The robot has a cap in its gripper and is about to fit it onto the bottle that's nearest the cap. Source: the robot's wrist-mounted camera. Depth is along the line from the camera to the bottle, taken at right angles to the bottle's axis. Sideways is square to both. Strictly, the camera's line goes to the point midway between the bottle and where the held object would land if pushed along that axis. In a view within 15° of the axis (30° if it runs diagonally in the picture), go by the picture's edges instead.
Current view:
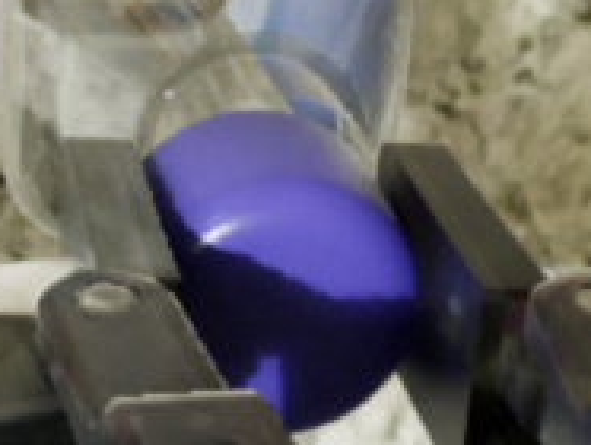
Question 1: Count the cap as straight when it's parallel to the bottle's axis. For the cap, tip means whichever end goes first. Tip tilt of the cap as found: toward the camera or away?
As found, the tip is tilted 3° toward the camera.
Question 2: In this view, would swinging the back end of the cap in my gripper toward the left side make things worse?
Yes
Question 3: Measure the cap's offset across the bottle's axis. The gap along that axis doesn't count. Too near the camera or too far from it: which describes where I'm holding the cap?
Too near the camera.
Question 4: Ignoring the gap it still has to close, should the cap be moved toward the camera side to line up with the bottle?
No
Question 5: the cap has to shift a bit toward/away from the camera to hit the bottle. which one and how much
away, 3.1 mm
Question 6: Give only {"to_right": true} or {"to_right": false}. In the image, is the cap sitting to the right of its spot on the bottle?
{"to_right": false}
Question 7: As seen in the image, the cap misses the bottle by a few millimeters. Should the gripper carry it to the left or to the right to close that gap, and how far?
To the right, 5.6 mm
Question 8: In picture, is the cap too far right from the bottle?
No
